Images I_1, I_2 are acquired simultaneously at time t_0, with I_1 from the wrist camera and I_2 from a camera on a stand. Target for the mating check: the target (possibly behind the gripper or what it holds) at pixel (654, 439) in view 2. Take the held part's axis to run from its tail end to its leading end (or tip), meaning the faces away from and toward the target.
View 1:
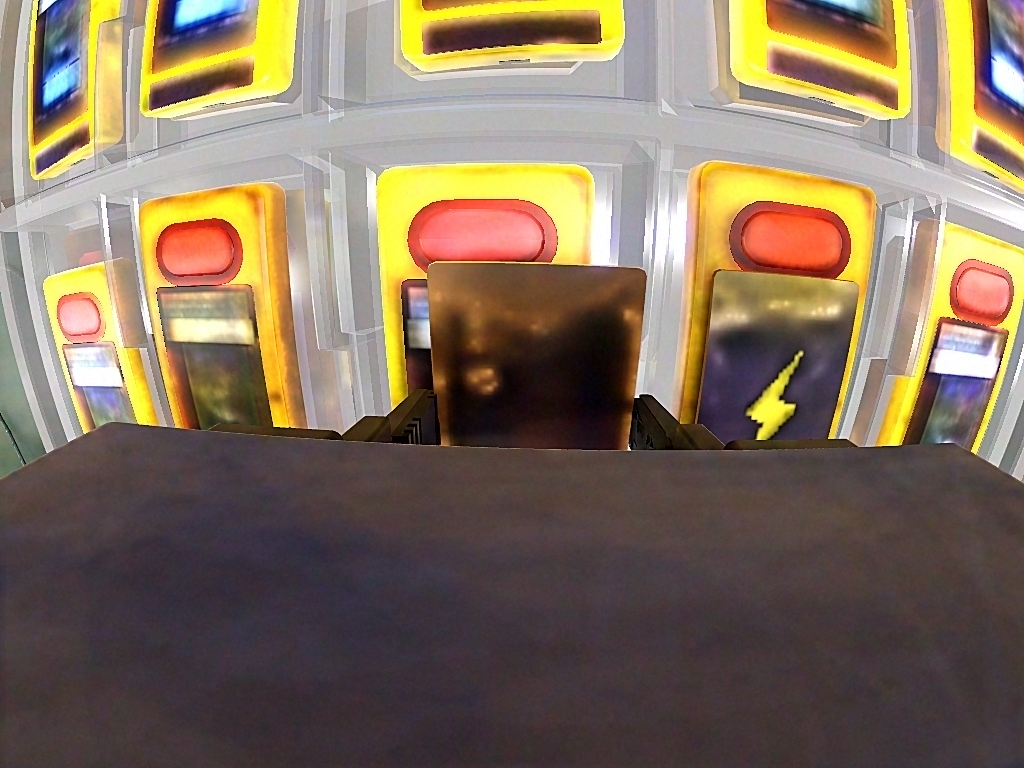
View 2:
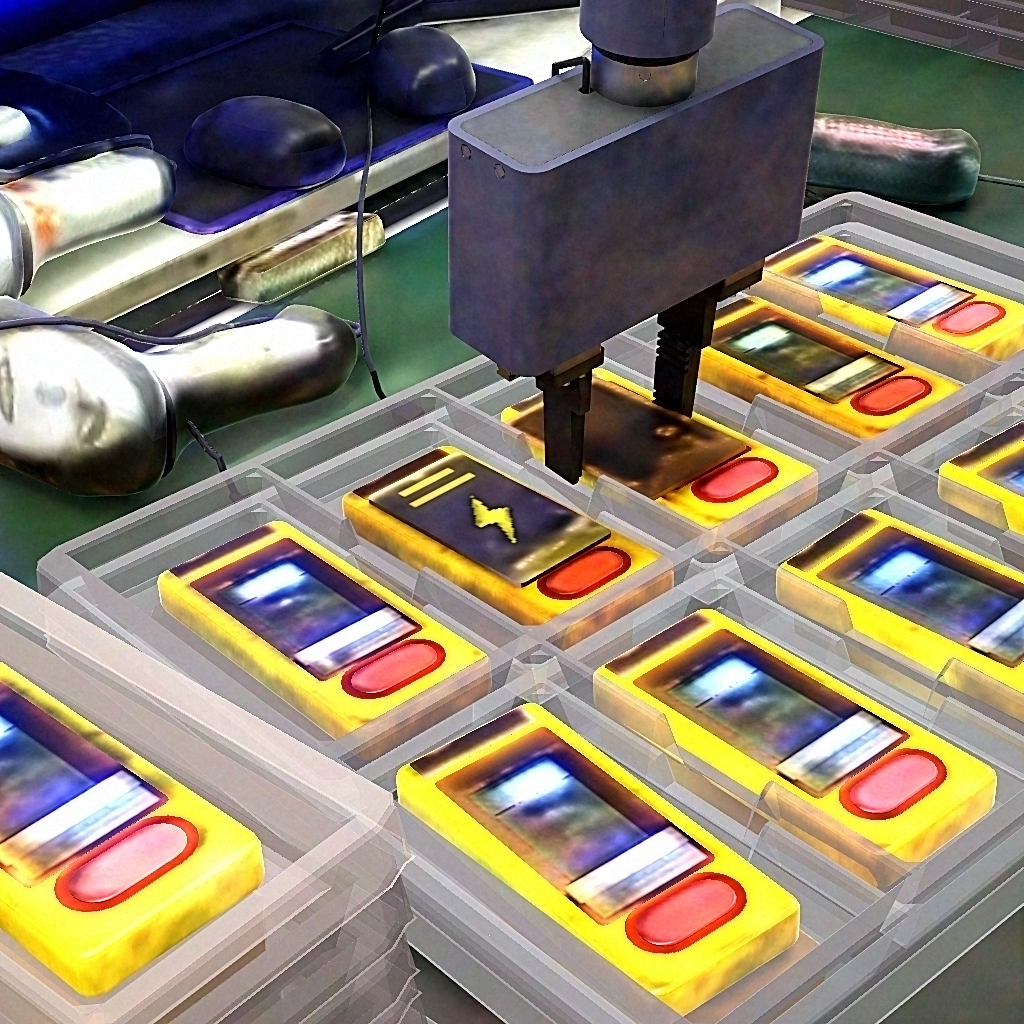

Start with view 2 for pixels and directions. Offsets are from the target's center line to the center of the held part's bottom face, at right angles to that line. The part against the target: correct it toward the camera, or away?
away

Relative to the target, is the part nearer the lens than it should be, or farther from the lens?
Nearer

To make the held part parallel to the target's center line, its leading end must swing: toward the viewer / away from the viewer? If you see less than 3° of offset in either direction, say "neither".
neither

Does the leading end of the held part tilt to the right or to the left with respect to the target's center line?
Right

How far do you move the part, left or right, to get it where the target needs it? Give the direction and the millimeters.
13.3 mm right
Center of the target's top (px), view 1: (482, 395)
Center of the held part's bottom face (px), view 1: (533, 417)
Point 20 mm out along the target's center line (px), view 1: (471, 428)
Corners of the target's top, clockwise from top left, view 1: (373, 169), (595, 165), (568, 564), (409, 551)
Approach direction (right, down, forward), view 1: [0.09, -0.39, 0.92]
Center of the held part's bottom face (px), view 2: (621, 438)
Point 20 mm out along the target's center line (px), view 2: (653, 396)
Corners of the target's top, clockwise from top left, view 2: (496, 410), (596, 363), (823, 469), (721, 527)
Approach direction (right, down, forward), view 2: [0.05, 0.84, 0.53]
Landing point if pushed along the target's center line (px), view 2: (621, 449)
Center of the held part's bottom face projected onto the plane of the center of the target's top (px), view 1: (534, 409)

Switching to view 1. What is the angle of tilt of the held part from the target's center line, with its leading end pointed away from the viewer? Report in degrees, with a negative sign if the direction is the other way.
-1.2

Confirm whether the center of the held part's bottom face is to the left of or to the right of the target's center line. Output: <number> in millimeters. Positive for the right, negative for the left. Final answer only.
15.4
